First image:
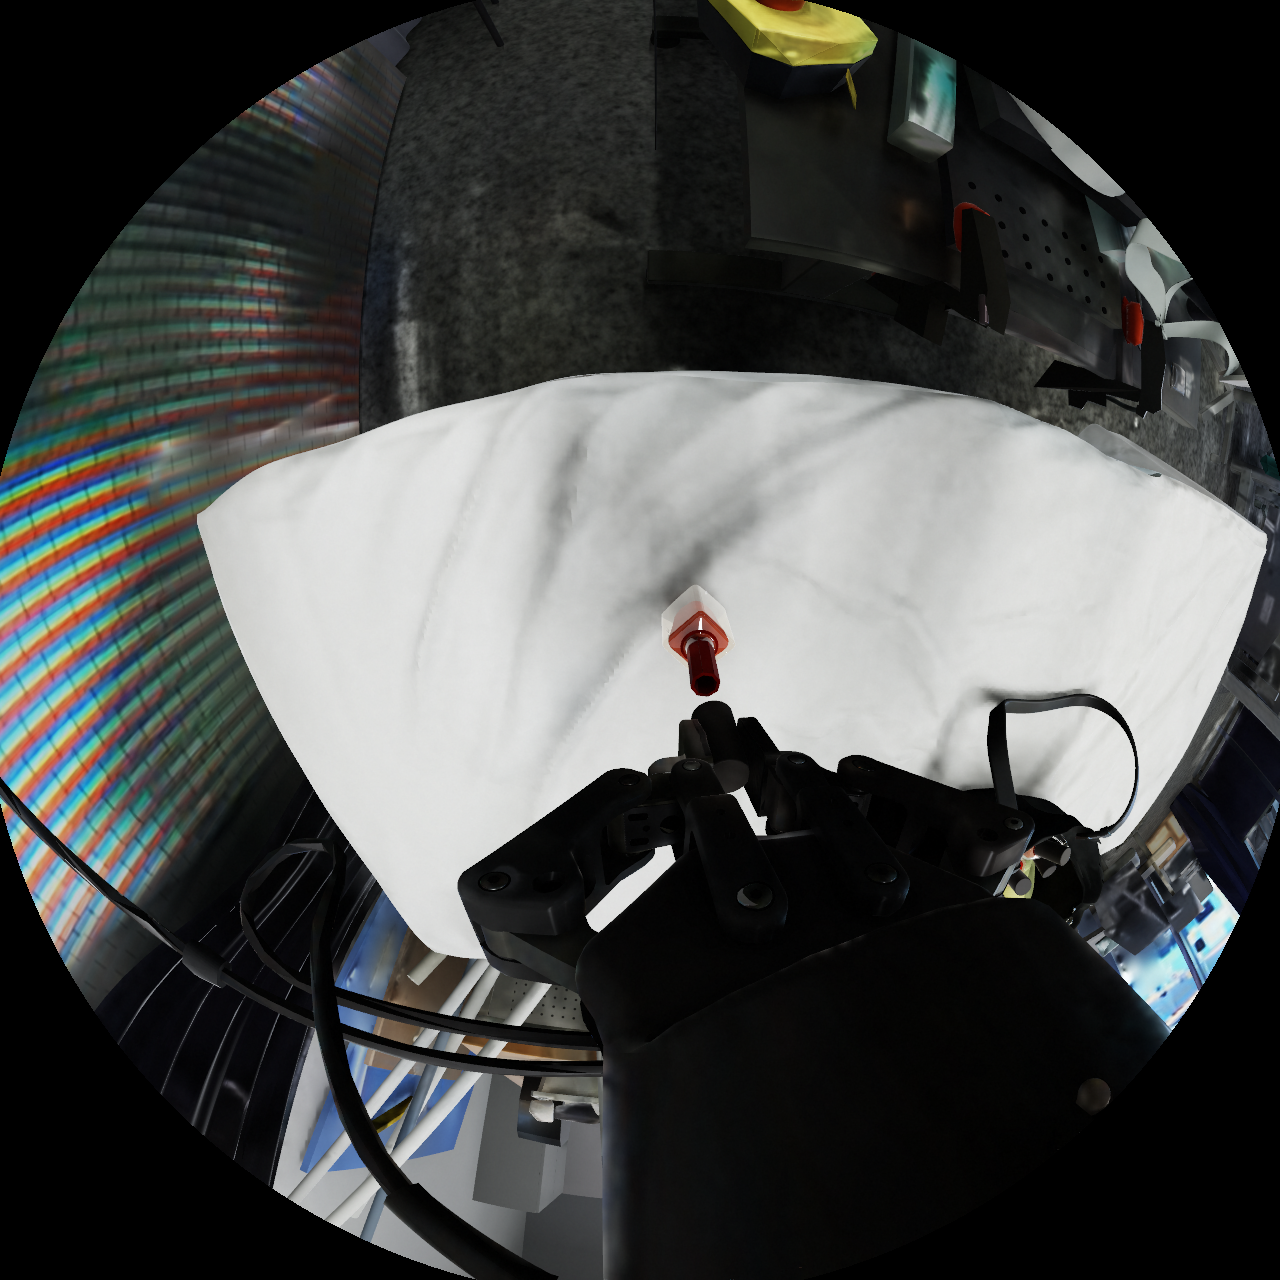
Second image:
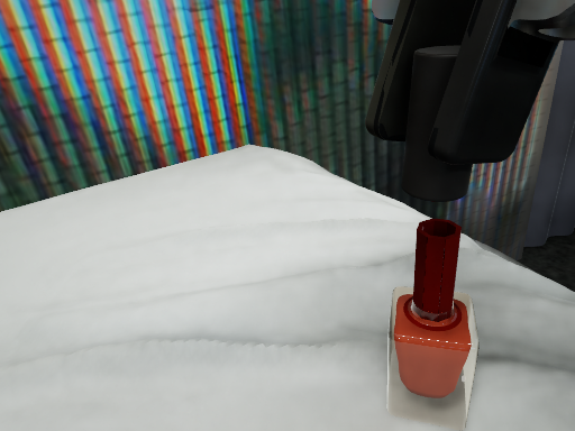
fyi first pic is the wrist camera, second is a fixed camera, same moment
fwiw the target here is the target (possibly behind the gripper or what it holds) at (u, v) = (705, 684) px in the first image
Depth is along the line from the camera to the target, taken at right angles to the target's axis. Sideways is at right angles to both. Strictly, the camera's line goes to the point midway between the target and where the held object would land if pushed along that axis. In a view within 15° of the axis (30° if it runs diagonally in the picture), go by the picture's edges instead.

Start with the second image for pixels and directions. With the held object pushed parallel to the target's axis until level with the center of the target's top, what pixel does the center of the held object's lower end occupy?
[430, 236]

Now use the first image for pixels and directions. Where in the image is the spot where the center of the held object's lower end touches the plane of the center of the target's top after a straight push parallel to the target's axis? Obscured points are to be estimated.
[708, 694]

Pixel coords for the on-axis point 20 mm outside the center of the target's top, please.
[710, 714]

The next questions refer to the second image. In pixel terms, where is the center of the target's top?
[438, 228]

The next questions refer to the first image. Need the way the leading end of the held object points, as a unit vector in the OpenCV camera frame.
[-0.02, -0.46, 0.89]

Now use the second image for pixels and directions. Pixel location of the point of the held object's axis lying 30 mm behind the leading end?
[450, 71]

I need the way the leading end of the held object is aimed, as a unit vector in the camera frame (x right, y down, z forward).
[0.06, 0.87, 0.49]

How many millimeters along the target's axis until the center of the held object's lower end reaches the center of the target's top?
15 mm

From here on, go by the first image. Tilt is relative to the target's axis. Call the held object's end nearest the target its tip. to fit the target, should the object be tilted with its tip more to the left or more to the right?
right

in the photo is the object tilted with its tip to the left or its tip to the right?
left

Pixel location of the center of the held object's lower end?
[711, 717]

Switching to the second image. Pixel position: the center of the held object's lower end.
[433, 188]

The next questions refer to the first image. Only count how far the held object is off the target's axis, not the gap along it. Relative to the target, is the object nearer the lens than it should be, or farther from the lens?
Farther

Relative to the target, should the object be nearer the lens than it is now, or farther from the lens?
Nearer

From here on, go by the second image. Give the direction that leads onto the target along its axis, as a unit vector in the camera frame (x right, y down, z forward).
[0.11, 0.88, 0.46]

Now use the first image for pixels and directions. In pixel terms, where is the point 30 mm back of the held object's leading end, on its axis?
[724, 768]

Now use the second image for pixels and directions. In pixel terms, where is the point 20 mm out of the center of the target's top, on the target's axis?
[444, 165]

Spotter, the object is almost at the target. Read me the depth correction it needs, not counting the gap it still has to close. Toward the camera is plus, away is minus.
-5 mm

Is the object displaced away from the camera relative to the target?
No

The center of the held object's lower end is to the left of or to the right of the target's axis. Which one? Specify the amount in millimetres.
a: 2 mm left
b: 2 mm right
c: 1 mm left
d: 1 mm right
a

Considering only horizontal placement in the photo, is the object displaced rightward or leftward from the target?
It's displaced leftward.
